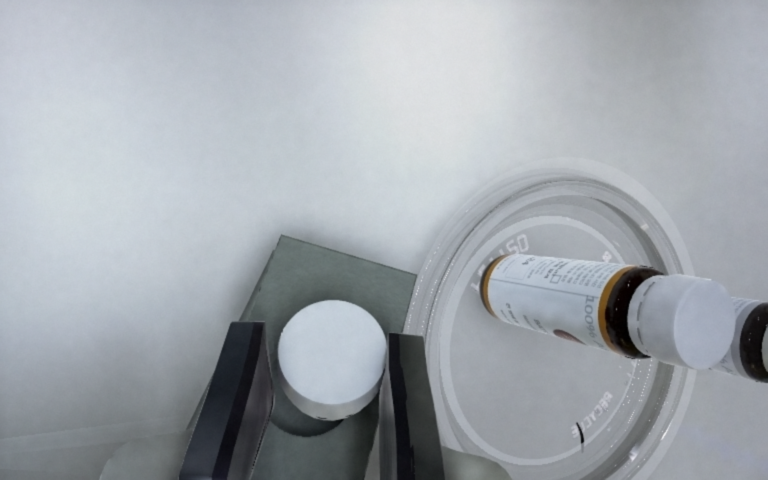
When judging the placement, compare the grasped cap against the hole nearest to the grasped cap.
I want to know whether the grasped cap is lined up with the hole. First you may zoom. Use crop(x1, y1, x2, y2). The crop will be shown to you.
crop(200, 270, 410, 480)
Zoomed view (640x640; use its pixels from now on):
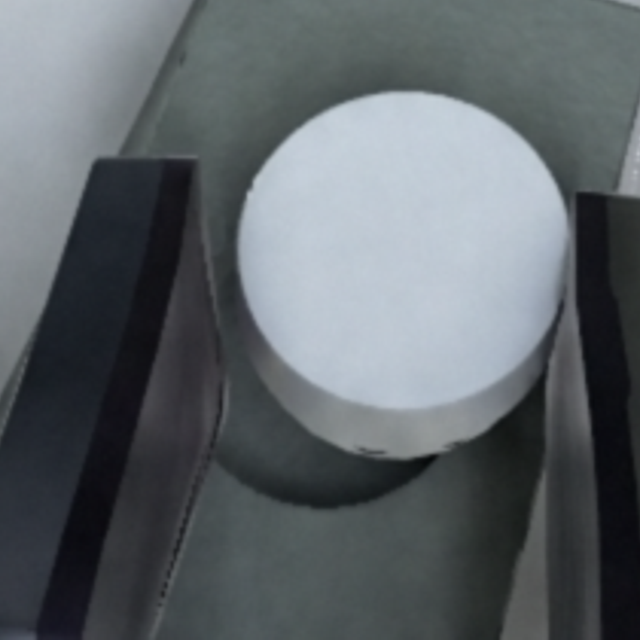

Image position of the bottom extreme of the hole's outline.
[321, 508]

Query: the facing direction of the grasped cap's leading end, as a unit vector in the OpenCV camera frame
[-0.11, 0.51, 0.85]

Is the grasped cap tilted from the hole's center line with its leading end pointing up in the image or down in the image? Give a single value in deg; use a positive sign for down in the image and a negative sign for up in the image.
6

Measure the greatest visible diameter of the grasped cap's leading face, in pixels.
298 px

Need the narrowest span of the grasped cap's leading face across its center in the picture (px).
288 px

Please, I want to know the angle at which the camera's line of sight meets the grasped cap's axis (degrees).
18°

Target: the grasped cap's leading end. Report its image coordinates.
[400, 308]

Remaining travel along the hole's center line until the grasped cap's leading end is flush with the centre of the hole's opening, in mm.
Hard to tell when looking along the axis: about 7 to 22 mm. A look from the side would help.

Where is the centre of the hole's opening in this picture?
[330, 350]

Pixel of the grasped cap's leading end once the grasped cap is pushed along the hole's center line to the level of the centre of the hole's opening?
[392, 350]
